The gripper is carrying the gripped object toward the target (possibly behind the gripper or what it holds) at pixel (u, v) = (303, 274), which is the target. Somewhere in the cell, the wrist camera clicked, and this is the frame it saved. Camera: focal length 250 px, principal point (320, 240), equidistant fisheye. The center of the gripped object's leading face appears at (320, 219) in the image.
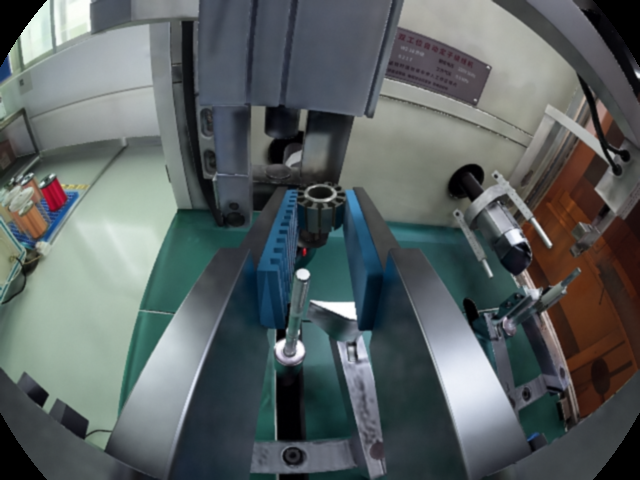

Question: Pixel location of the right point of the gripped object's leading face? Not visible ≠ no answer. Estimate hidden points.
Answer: (344, 221)
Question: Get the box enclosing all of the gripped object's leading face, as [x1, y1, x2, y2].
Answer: [295, 205, 344, 235]
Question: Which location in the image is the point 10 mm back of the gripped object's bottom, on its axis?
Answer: (320, 195)
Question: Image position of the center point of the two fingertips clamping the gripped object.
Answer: (320, 209)
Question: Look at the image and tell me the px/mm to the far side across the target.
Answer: 1.9
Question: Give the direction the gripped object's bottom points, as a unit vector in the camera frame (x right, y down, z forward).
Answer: [0.00, 0.73, 0.68]
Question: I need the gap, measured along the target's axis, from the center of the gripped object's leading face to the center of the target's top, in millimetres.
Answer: 31.7 mm
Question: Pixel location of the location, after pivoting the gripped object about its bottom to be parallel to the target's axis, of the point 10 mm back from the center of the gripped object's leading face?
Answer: (324, 197)
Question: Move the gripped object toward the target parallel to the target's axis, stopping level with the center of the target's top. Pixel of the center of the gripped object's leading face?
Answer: (309, 270)
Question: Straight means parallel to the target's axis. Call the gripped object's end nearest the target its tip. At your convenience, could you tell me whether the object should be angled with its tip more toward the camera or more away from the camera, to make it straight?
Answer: Away
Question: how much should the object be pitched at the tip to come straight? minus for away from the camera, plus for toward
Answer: -4°
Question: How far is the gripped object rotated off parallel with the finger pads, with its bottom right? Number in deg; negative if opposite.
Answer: 0
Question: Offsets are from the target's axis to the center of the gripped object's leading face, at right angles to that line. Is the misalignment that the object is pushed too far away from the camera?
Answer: Yes
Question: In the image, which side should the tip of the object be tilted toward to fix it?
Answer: Left
